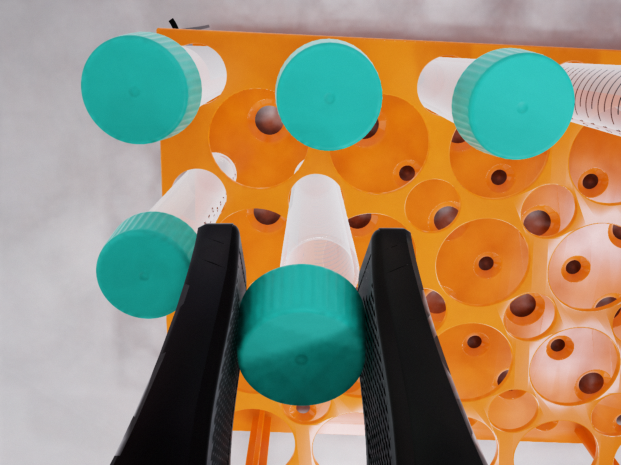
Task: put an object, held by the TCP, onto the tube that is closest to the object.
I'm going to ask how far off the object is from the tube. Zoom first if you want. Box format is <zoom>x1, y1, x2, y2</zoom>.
<zoom>190, 160, 420, 390</zoom>
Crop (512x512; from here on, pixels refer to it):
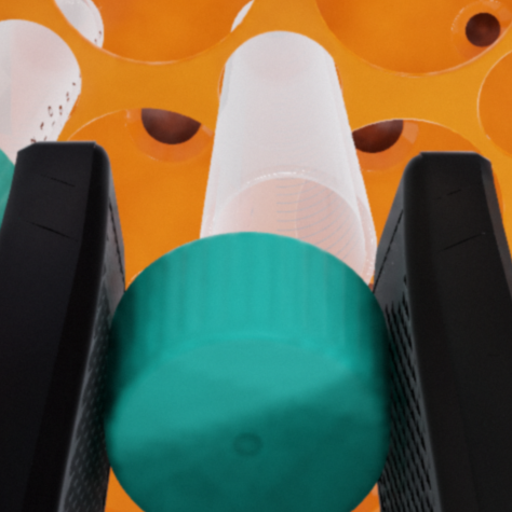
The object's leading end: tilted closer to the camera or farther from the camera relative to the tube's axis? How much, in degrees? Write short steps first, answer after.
If it were straight, the object would be seen about 26° from end-on
It's seen about 37° from end-on
Its tail end leans 37 - 26 = 11° farther from the camera, so its leading end points closer to the camera
=> closer, 11°
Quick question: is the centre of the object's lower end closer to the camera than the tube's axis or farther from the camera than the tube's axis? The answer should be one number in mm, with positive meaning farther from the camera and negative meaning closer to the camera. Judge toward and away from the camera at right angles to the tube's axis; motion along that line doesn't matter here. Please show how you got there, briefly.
Leading end at (248, 348), tube at (288, 250)
Gap along the axis ≈ 21.1 mm
Pushed straight on, it lands at (251, 246)
Its miss has a component of 4.5 px closer to the camera
Scale that way ≈ 10.06 px/mm
Offset = 4.5 / 10.06 = 0.4 mm
=> -0.4
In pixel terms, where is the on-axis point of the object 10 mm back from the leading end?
(247, 435)
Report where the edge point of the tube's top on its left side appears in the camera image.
(198, 251)
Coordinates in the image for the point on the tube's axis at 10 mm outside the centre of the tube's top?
(290, 294)
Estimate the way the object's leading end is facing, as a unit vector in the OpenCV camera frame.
[0.00, -0.48, 0.88]
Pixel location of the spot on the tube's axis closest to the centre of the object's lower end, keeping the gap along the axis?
(292, 353)
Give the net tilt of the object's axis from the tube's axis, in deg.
11°
